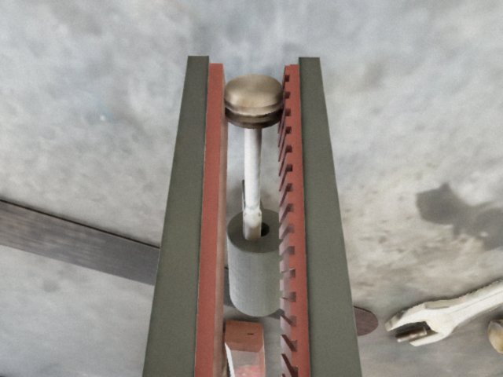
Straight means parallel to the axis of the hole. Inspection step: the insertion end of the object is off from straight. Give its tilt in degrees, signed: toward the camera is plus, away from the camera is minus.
-7°

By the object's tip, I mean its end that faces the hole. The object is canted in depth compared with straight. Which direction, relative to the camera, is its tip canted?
Away from the camera

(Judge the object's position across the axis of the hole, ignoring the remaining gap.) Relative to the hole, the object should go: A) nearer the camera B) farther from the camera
B

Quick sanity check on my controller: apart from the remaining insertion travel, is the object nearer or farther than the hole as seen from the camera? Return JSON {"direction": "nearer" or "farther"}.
{"direction": "nearer"}

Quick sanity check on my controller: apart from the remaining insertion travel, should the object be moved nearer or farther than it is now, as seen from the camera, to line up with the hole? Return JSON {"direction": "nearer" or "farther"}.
{"direction": "farther"}

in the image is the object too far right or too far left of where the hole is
too far left

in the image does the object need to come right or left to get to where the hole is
right

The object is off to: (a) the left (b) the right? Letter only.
a
